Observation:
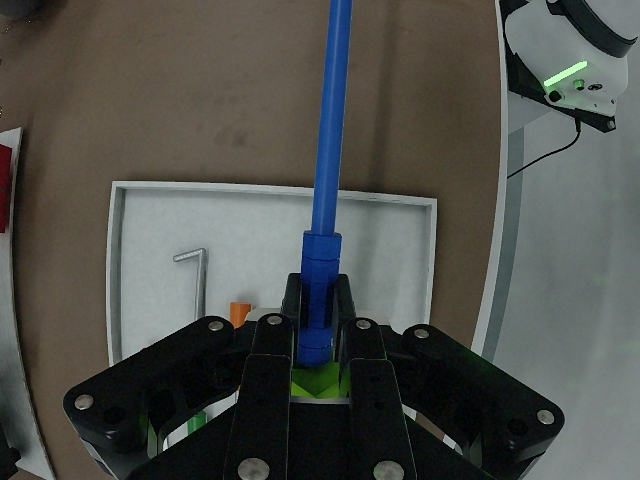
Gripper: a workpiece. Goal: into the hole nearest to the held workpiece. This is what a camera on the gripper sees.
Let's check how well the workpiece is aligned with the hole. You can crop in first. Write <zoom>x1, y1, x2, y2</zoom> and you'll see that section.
<zoom>230, 230, 380, 380</zoom>
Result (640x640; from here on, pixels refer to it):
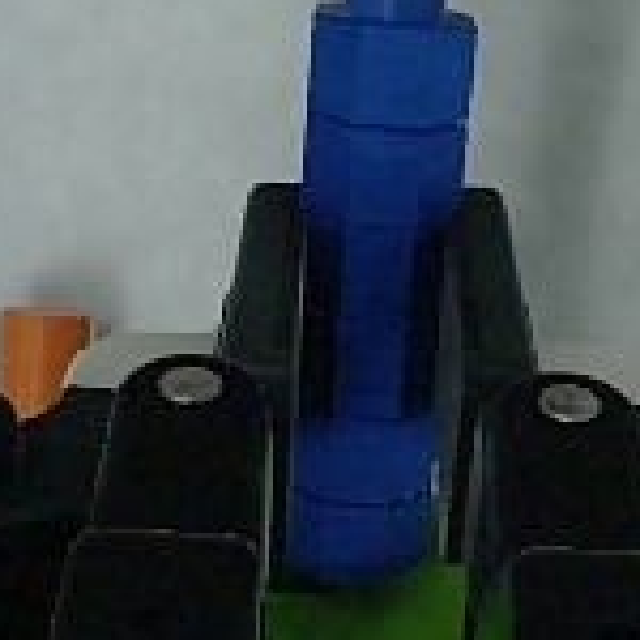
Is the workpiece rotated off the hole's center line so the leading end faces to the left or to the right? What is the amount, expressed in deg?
1° left
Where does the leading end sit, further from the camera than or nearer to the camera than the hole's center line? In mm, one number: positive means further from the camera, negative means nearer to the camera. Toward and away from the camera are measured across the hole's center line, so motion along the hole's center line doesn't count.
-1.8
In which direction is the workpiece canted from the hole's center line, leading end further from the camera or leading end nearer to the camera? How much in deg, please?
4° nearer
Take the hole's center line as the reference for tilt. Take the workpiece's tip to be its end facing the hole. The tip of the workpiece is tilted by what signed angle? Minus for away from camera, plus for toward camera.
+4°
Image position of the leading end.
[350, 548]
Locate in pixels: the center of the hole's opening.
[297, 545]
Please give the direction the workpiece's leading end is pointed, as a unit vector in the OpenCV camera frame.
[-0.08, 0.98, 0.17]
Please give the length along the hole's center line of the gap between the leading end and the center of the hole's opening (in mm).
1.3
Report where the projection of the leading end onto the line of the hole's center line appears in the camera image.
[297, 536]
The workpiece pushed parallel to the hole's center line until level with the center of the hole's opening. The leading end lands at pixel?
[349, 557]
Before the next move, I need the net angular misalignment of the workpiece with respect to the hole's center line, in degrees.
4
